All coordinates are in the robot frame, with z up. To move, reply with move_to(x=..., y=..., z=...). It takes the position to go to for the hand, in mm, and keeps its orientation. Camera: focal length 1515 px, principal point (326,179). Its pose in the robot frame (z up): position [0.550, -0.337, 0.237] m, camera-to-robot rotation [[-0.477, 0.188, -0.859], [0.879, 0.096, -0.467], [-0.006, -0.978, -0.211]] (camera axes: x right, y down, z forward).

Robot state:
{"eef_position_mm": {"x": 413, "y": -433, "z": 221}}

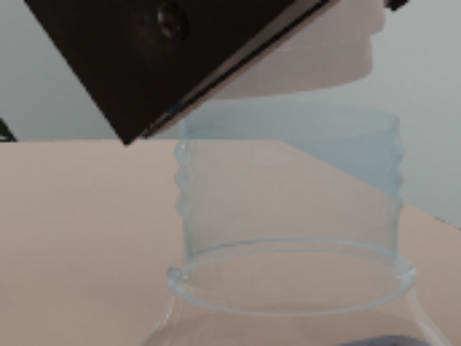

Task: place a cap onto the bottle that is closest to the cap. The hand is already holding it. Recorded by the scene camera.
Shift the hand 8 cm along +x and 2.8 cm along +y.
move_to(x=493, y=-405, z=221)
